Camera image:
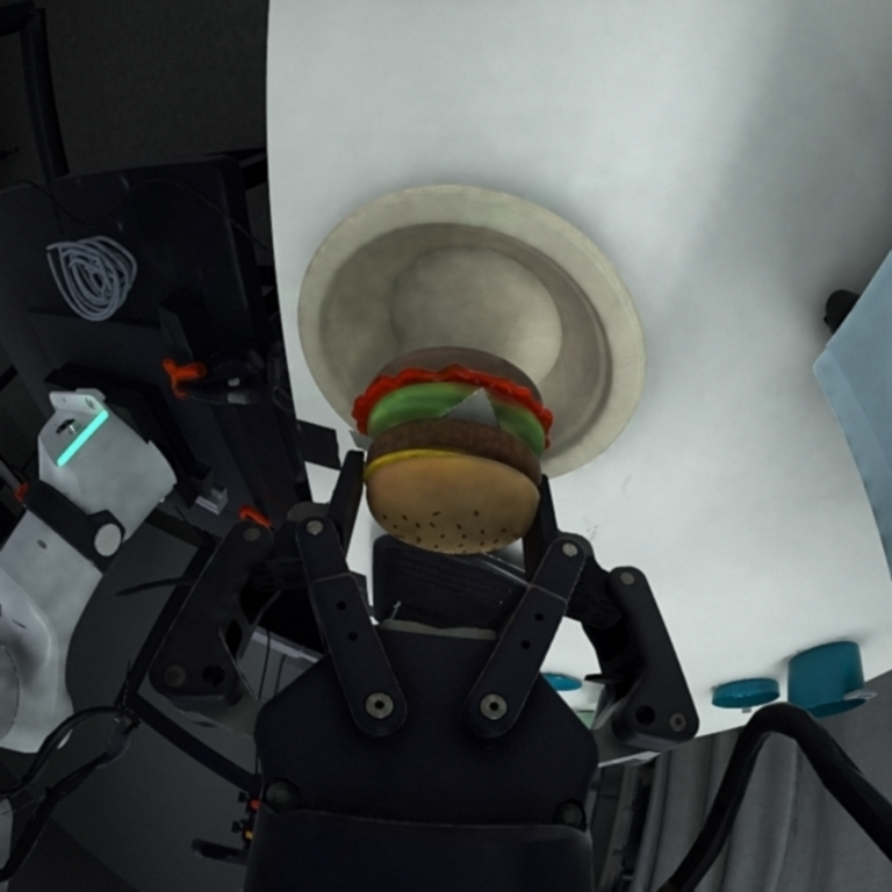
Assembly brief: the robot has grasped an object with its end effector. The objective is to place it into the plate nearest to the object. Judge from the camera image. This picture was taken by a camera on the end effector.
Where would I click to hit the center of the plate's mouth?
[460, 369]
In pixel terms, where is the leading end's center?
[455, 400]
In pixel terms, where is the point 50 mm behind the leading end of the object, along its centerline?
[443, 509]
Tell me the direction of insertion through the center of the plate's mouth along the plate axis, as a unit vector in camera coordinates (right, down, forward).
[0.27, -0.71, 0.65]
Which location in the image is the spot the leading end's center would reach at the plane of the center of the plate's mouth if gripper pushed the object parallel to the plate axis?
[461, 384]
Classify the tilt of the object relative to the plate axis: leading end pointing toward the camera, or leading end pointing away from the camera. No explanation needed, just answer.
toward
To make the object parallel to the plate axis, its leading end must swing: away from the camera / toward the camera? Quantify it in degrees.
away, 9 degrees
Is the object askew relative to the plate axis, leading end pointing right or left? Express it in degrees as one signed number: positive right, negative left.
-13
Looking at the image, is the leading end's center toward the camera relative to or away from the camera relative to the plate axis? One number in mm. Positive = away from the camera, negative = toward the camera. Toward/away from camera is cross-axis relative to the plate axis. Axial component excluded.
+7.9
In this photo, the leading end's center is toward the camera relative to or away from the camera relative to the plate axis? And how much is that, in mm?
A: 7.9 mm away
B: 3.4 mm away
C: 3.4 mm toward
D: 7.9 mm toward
A
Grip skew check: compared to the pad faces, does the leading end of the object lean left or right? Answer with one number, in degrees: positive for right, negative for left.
+1
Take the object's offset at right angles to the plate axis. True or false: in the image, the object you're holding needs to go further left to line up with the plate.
True
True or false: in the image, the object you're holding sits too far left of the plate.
False
